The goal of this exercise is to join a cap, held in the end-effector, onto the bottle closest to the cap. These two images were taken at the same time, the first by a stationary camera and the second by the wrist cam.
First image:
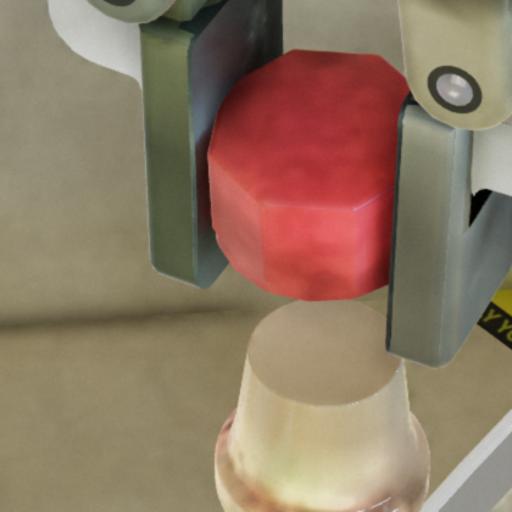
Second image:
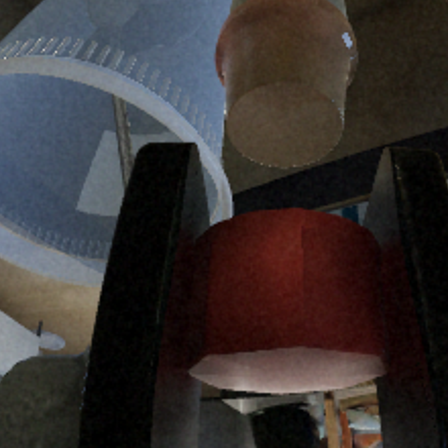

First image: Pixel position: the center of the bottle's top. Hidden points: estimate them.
(325, 350)
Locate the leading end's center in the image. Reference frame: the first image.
(324, 218)
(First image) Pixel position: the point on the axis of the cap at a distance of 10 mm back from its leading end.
(323, 155)
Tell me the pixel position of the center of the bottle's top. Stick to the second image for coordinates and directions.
(284, 128)
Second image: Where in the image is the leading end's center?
(285, 261)
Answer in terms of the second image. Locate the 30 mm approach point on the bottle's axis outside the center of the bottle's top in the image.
(283, 306)
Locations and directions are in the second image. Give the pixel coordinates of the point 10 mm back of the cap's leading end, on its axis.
(287, 337)
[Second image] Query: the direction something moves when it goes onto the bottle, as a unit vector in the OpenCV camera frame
[-0.06, -0.85, 0.53]
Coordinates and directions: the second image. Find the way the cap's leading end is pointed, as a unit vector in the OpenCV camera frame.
[-0.06, -0.89, 0.45]
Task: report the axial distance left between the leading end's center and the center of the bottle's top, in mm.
23 mm
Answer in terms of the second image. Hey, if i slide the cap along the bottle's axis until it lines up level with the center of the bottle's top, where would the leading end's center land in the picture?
(286, 137)
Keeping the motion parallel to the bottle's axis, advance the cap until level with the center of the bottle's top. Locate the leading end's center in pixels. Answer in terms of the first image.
(321, 361)
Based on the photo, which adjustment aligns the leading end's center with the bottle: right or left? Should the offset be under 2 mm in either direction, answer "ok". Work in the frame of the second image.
ok
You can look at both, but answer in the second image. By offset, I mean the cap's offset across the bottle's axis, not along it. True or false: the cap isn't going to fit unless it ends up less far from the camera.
True
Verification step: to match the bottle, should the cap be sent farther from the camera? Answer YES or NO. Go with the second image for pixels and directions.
NO
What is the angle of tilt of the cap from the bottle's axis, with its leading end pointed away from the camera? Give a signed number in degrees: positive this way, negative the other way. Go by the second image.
-5
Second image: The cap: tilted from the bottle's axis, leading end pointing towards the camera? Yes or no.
yes
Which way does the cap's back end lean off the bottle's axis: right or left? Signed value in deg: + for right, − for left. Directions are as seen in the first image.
-2
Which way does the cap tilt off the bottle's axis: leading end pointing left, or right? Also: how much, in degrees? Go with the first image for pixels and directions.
right, 2°
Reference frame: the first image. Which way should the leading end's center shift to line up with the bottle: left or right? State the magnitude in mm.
0 mm
